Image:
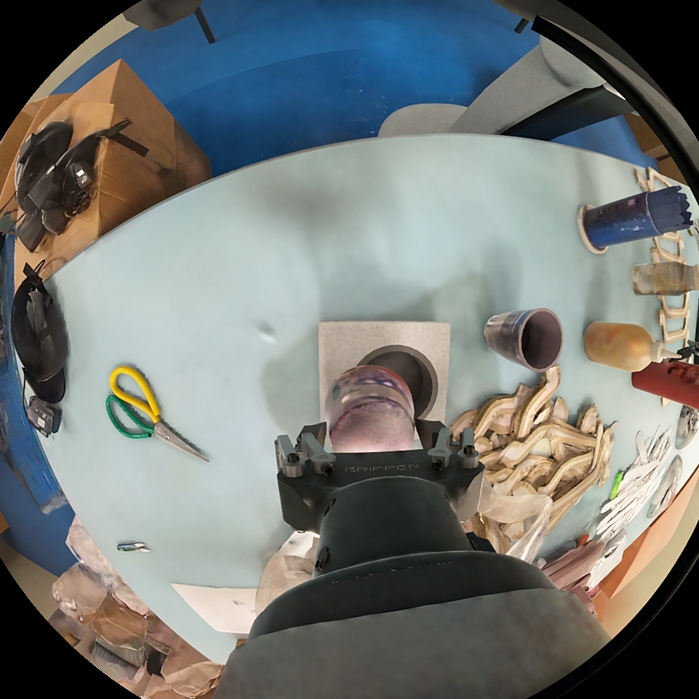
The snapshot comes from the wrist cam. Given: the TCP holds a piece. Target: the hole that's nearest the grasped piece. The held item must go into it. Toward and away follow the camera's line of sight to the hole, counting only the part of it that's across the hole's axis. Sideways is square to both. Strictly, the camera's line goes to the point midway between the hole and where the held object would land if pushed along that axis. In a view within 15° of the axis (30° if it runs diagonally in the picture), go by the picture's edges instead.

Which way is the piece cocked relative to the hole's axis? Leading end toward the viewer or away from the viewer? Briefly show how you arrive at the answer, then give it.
Leading end at (368, 407)
50 mm back along its center line: (372, 433)
If it were straight, that would be at (375, 429)
The difference has a component of 2.5 px away from the viewer
At about 1.18 px/mm, that's 2.5 / 1.18 = 2.1 mm
Its back end leans asin(2.1 / 50) = 2° that way, so its leading end points toward the viewer
So: Toward
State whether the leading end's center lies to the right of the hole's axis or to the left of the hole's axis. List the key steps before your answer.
Leading end at (368, 407), hole at (394, 390)
Gap along the axis ≈ 35.0 mm
Pushed straight in, it lands at (364, 396)
Its miss has a component of 29.2 px to the left
Scale that way ≈ 0.95 px/mm
Offset = 29.2 / 0.95 = 30.7 mm
So: Left
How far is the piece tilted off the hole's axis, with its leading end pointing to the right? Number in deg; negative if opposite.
4
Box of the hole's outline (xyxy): [354, 351, 432, 427]
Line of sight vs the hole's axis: 20°
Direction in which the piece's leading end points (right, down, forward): [0.01, -0.20, 0.98]
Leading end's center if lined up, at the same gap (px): (401, 400)
